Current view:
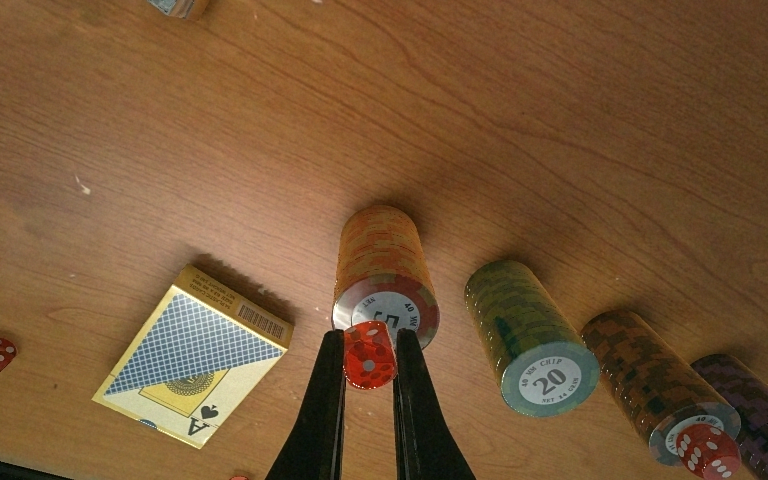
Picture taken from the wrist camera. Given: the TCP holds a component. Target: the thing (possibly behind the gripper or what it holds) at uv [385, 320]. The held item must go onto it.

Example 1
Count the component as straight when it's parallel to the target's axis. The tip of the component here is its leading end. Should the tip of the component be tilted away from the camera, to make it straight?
No
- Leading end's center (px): (368, 343)
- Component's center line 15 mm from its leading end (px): (368, 364)
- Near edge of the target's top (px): (384, 273)
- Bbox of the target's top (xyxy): [331, 273, 439, 363]
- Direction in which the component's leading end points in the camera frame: [-0.05, -0.18, 0.98]
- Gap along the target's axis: 13.9 mm
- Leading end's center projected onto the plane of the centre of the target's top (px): (368, 318)
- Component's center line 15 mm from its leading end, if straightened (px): (368, 375)
